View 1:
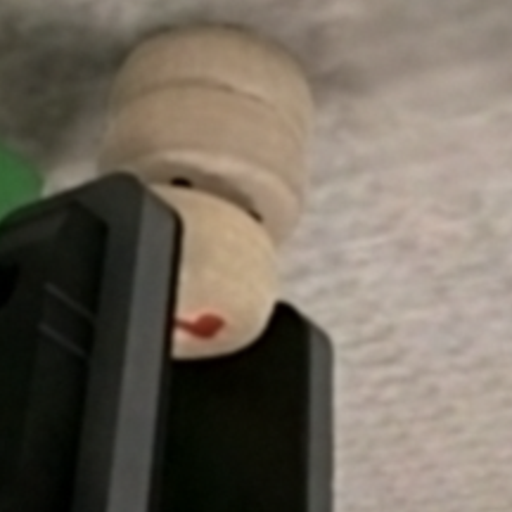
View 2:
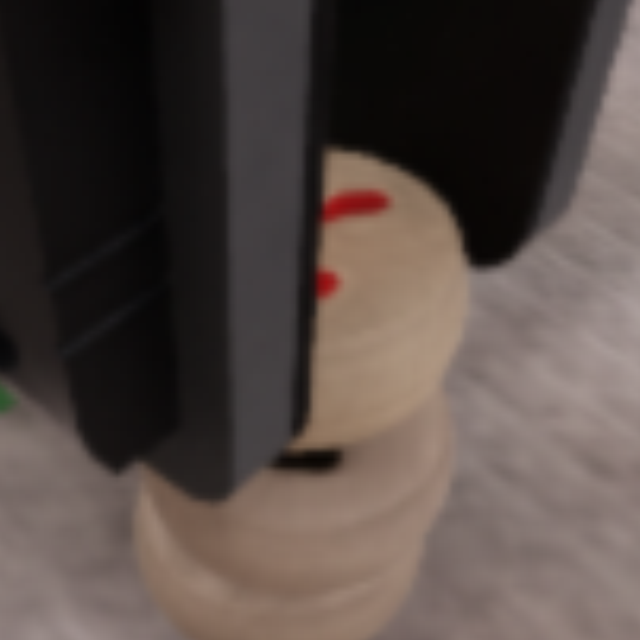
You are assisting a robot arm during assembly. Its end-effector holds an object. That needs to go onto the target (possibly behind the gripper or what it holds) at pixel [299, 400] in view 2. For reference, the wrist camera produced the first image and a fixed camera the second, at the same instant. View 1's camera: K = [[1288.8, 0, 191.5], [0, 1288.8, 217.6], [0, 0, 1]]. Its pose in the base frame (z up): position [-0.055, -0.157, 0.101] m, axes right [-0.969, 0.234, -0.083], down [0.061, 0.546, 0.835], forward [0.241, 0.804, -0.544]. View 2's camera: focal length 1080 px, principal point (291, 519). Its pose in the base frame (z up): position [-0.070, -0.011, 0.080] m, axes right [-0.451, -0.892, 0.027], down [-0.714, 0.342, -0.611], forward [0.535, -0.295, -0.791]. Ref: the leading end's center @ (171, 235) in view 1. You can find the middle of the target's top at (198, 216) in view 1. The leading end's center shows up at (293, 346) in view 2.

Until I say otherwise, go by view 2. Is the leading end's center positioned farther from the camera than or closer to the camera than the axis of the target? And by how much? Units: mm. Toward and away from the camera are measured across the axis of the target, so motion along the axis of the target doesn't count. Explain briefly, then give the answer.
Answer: View 2: leading end at (293, 346), target at (299, 400)
View 1: leading end at (171, 235), target at (198, 216)
Let g be the gap along the axis, d the offset away from view 2's camera, and s the offset to the right in view 2
s ≈ -0.6 mm
In view 2 it looks 4.0 mm out along the axis: 0.69 g + 0.72 d = 4.0
In view 1 it looks 2.5 mm out along the axis: 0.84 g - 0.12 d - 0.53 s = 2.5
Solving: g = 3.0 mm, d = 2.7 mm
Final answer: Farther, 2.7 mm
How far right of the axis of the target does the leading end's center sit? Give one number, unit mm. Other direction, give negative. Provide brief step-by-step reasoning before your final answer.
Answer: Leading end at (293, 346), target at (299, 400)
Gap along the axis ≈ 3.0 mm
Pushed straight on, it lands at (292, 374)
Its miss has a component of 7.5 px left
Scale that way ≈ 13.06 px/mm
Offset = 7.5 / 13.06 = 0.6 mm
Final answer: -0.6
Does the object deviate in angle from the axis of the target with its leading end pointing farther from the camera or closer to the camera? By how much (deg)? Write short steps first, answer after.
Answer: Leading end at (293, 346)
10 mm back along its center line: (290, 233)
If it were straight, that would be at (298, 237)
The difference has a component of 3.6 px farther from the camera
At about 9.28 px/mm, that's 3.6 / 9.28 = 0.4 mm
Its rear end leans asin(0.4 / 10) = 2° that way, so its leading end points closer to the camera
Final answer: Closer, 2°
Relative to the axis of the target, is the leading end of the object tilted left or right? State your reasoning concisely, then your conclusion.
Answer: Leading end at (293, 346)
10 mm back along its center line: (290, 233)
If it were straight, that would be at (298, 237)
The difference has a component of 8.0 px left
At about 14.72 px/mm, that's 8.0 / 14.72 = 0.5 mm
Its rear end leans asin(0.5 / 10) = 3° that way, so its leading end points right
Final answer: Right
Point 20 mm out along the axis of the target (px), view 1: (183, 373)
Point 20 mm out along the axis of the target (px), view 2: (310, 172)
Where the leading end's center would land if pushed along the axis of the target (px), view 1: (174, 213)
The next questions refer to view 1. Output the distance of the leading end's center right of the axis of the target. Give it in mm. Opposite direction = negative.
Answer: -2.8
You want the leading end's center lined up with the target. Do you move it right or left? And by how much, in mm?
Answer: Right, 2.8 mm
